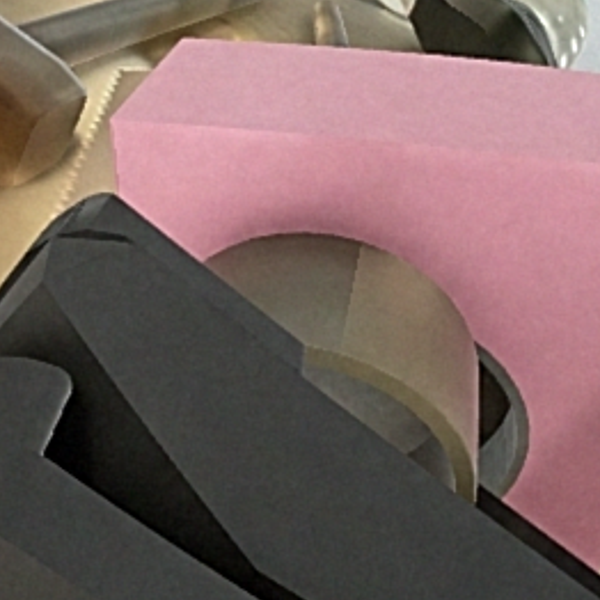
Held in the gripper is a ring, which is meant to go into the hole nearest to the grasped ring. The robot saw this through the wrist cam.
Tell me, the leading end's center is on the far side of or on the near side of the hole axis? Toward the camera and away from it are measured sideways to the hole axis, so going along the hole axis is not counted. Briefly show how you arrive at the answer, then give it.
Leading end at [316, 368], hole at [362, 437]
Gap along the axis ≈ 2.7 mm
Pushed straight in, it lands at [318, 358]
Its miss has a component of 68.6 px to the near side
Scale that way ≈ 4.04 px/mm
Offset = 68.6 / 4.04 = 17.0 mm
Final answer: near side

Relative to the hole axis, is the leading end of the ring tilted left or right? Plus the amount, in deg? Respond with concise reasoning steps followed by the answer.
Leading end at [316, 368]
10 mm back along its center line: [307, 407]
If it were straight, that would be at [306, 406]
The difference has a component of 0.7 px right
At about 6.06 px/mm, that's 0.7 / 6.06 = 0.1 mm
Its back end leans asin(0.1 / 10) = 1° that way, so its leading end points left
Final answer: left, 1°
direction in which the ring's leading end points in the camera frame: [0.17, -0.53, 0.83]
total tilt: 1°
